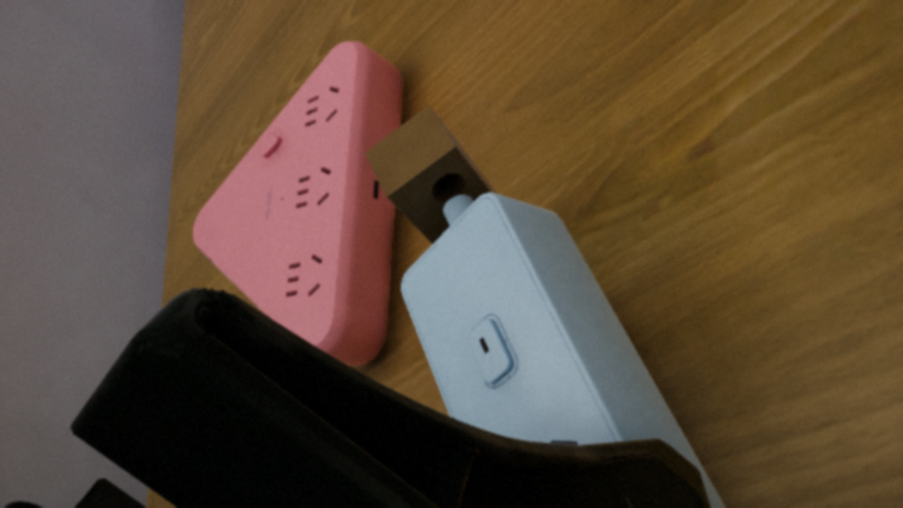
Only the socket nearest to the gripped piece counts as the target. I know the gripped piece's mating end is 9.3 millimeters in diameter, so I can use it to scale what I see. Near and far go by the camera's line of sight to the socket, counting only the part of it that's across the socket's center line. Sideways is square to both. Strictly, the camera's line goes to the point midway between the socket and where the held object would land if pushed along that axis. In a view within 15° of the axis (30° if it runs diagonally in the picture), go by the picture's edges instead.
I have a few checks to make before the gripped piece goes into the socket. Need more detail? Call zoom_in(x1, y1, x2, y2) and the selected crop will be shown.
zoom_in(360, 130, 510, 280)
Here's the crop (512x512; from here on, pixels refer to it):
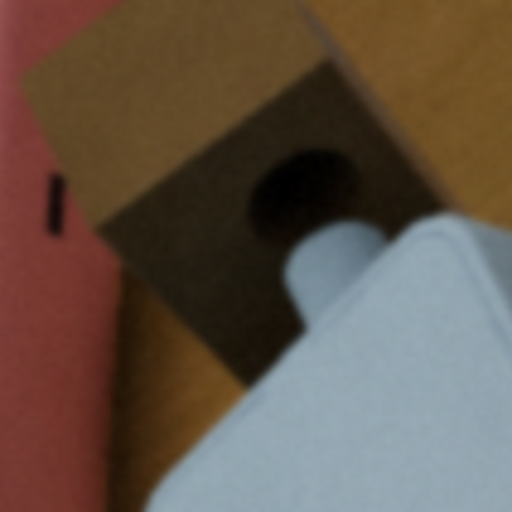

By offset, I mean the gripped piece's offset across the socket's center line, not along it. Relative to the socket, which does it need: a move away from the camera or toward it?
toward

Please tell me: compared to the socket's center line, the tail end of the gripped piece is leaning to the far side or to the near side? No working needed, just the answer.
Far side

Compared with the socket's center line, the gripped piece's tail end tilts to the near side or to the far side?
Far side
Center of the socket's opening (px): (305, 200)
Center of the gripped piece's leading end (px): (333, 255)
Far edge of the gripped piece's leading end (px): (349, 281)
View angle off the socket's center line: 42.6°
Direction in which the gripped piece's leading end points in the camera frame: [-0.35, -0.77, 0.53]
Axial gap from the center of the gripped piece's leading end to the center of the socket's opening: 3.0 mm
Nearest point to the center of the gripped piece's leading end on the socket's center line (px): (318, 221)
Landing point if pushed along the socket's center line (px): (321, 234)
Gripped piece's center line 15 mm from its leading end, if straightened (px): (398, 365)
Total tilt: 11.5°
